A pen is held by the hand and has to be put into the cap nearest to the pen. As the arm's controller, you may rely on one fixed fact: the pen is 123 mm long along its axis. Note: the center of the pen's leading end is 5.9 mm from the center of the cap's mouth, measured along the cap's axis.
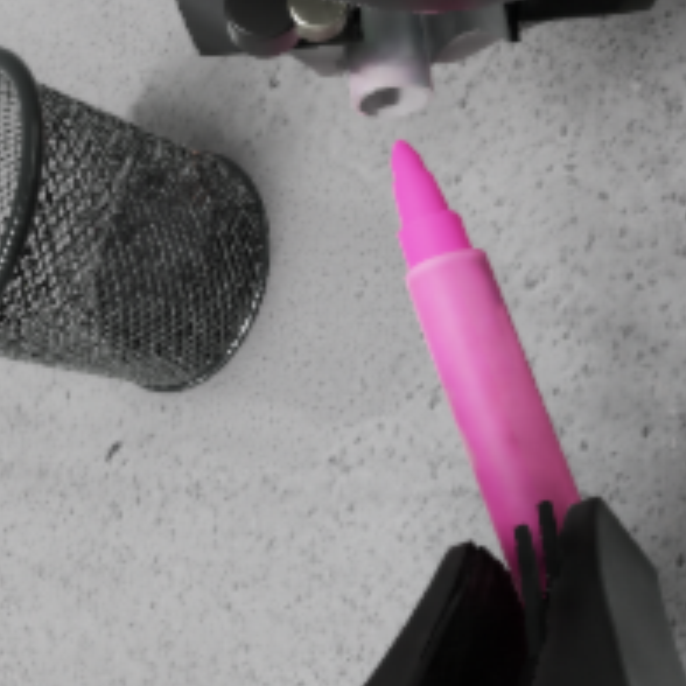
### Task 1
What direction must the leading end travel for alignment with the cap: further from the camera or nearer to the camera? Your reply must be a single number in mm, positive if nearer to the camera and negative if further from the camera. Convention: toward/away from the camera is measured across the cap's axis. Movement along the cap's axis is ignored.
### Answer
4.0
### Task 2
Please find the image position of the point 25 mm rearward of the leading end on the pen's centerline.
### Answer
[443, 266]
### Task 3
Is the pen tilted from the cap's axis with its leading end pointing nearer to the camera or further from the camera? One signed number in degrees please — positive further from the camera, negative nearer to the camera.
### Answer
1
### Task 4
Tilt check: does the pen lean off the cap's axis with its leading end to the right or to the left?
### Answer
Left
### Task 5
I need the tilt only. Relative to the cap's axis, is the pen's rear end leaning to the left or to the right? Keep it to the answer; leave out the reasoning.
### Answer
Right
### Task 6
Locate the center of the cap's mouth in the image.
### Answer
[392, 102]
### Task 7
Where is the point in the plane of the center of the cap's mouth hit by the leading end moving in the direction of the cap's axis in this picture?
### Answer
[394, 111]
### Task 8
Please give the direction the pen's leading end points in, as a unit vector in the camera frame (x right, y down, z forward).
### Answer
[-0.34, -0.87, 0.37]
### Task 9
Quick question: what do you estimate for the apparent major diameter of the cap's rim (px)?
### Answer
69 px
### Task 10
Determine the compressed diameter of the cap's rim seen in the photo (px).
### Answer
29 px
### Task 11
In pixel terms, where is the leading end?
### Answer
[398, 141]
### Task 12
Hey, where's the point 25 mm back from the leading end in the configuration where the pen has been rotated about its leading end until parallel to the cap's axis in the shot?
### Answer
[417, 273]
